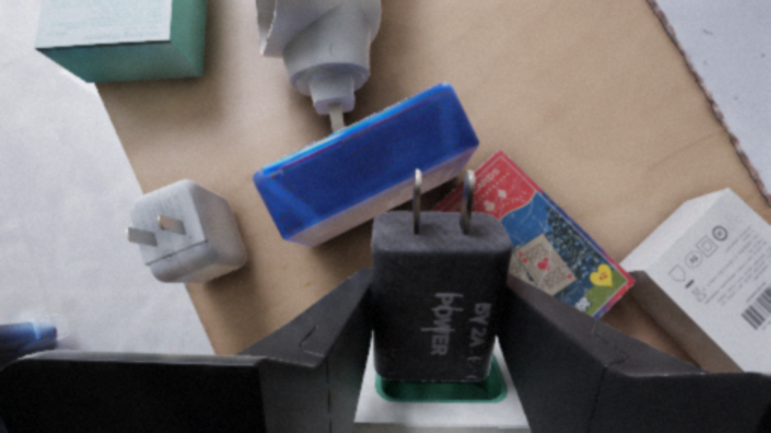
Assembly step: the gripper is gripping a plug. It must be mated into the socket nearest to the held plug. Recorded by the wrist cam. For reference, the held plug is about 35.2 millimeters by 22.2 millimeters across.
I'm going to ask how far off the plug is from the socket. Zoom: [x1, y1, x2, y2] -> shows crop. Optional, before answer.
[310, 103, 640, 433]
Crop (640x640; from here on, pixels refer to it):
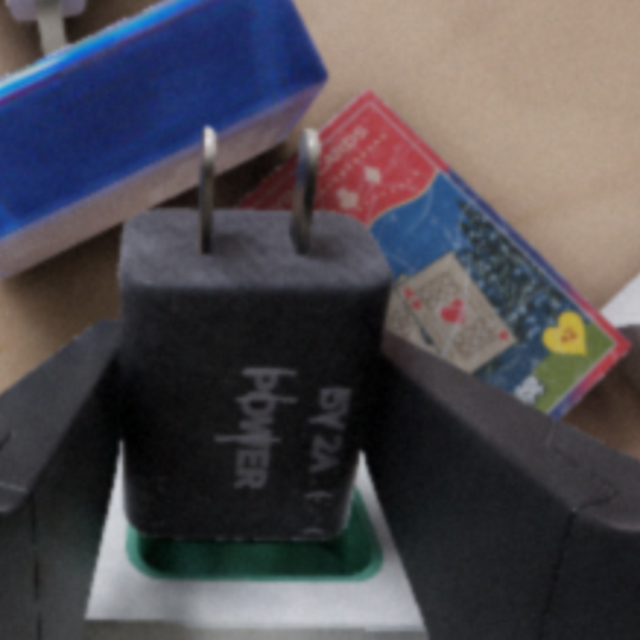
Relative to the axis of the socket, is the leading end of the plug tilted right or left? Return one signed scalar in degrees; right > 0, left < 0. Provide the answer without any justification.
-2
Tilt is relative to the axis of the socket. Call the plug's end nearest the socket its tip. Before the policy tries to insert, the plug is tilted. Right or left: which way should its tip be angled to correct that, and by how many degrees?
Right, 2 degrees
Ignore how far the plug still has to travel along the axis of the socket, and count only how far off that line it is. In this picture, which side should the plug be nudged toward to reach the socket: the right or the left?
It should be nudged toward the right.
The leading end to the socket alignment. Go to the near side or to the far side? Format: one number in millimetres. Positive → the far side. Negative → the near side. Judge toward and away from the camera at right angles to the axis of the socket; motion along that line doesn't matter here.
-0.9
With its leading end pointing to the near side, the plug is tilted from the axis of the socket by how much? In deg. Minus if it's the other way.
-8
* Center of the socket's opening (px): x=248, y=518
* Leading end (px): x=231, y=486
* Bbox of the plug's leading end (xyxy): [122, 436, 346, 545]
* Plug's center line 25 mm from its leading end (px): x=240, y=364
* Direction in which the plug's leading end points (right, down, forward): [0.00, 0.89, 0.45]
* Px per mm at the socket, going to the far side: 4.3
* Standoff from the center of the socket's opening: 5.3 mm
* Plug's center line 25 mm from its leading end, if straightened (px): x=235, y=351
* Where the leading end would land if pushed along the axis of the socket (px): x=230, y=512
